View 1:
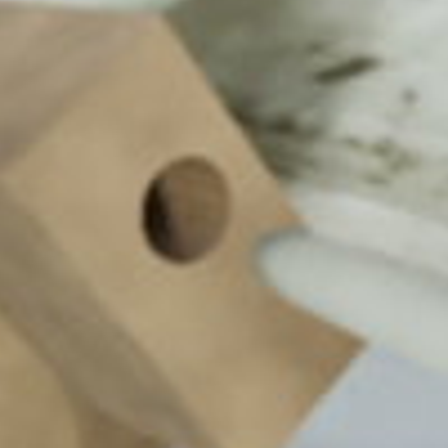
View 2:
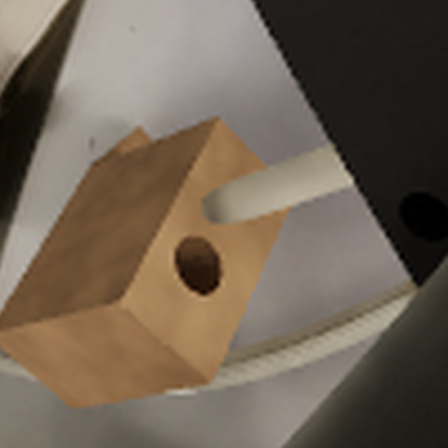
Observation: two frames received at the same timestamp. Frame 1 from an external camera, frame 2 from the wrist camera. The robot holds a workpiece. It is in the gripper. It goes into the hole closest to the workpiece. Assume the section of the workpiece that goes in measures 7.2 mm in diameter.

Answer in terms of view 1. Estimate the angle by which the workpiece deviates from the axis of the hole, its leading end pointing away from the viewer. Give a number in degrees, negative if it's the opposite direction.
-2
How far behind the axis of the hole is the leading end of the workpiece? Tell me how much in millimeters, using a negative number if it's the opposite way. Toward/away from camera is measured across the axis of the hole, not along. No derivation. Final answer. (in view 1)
9.7
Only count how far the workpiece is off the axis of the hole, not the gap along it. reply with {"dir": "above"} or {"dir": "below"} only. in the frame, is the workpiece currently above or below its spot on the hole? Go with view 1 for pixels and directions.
{"dir": "below"}
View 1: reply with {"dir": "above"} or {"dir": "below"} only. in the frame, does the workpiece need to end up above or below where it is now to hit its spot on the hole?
{"dir": "above"}
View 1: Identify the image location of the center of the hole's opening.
(187, 210)
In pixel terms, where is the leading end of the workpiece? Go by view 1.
(264, 250)
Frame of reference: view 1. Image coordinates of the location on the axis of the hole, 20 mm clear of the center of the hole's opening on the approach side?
(318, 247)
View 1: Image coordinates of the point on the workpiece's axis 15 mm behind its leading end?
(362, 293)
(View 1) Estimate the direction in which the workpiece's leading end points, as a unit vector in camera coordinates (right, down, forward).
[-0.61, -0.19, 0.77]
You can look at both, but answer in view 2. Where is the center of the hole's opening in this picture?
(198, 265)
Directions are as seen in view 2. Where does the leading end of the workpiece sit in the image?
(206, 211)
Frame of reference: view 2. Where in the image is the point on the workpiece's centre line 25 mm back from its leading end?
(322, 171)
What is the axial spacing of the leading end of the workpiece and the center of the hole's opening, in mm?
0.9 mm
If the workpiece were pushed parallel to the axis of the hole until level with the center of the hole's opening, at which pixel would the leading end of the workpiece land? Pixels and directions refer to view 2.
(203, 212)
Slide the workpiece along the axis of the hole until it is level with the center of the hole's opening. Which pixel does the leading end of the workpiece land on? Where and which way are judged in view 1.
(258, 249)
